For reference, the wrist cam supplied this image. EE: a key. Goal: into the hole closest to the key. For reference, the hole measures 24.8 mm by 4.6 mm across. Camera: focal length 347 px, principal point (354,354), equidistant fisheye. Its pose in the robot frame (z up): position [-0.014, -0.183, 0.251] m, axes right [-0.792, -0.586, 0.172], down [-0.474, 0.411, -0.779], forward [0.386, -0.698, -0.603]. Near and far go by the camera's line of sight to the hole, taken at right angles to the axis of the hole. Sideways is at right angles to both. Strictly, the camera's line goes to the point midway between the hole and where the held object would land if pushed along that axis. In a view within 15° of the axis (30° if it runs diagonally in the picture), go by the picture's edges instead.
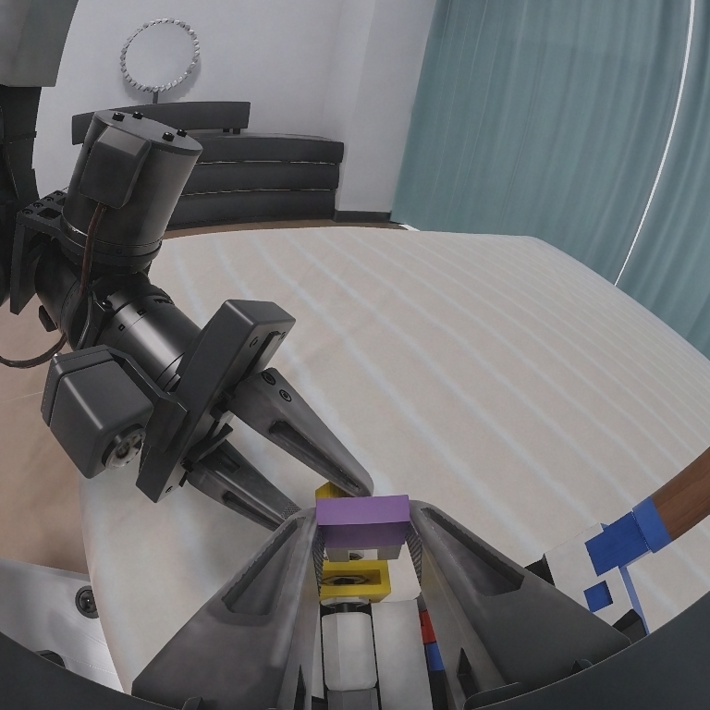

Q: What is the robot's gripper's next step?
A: Swing the key's upper end 9° to the right and 7° further from the camera, pivoting on its lower end. Twist it 2° anticlockwise, as seen from its upper end. Shift the key 4.0 mm nearer to the camera. Then slide it straight in.
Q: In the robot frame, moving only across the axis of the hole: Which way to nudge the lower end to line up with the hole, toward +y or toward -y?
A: +y
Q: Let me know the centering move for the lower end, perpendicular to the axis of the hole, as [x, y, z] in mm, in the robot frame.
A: [0.0, 4.0, 0.0]
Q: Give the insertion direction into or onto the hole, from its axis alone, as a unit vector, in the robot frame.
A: [0.00, 0.00, -1.00]
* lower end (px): (363,559)
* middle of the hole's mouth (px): (349,578)
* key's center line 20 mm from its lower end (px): (363,540)
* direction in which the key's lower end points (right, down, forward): [0.02, 0.78, 0.63]
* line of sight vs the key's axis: 17°
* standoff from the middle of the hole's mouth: 15.7 mm
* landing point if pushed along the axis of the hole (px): (355,570)
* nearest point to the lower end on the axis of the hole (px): (356,566)
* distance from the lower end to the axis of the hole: 4.0 mm
